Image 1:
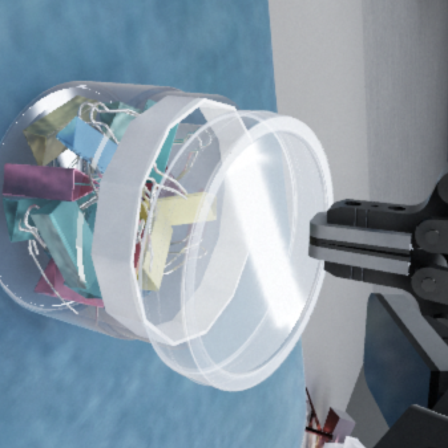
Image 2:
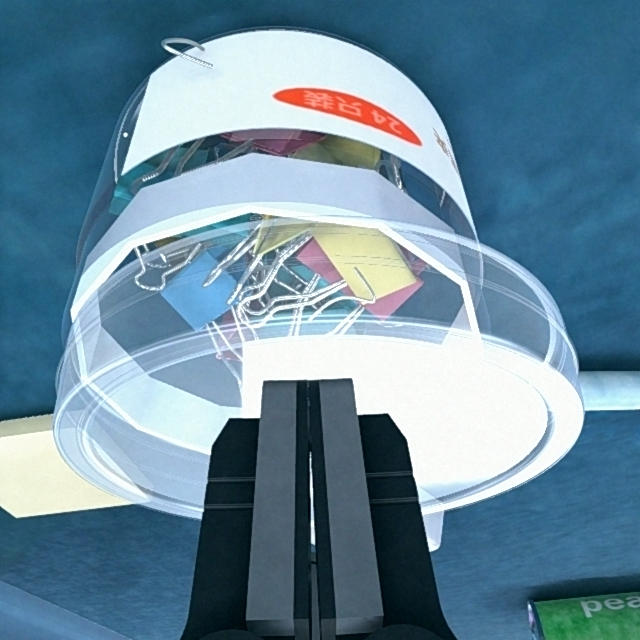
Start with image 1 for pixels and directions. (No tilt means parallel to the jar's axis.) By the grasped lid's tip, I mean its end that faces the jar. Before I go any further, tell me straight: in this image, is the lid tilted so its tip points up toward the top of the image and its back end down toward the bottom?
Yes

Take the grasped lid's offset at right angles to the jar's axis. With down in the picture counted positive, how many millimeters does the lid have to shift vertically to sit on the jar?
-6.0 mm

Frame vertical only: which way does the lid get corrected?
Toward the top

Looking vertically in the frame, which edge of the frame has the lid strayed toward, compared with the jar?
The bottom edge

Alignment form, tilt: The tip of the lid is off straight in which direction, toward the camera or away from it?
The tip is off straight by 7° away from the camera.

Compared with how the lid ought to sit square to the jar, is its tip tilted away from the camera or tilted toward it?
Away from the camera

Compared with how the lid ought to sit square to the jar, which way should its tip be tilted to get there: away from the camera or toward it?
Toward it

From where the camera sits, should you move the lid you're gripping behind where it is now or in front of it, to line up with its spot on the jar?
In front

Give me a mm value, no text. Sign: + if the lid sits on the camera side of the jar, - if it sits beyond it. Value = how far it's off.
-8.5
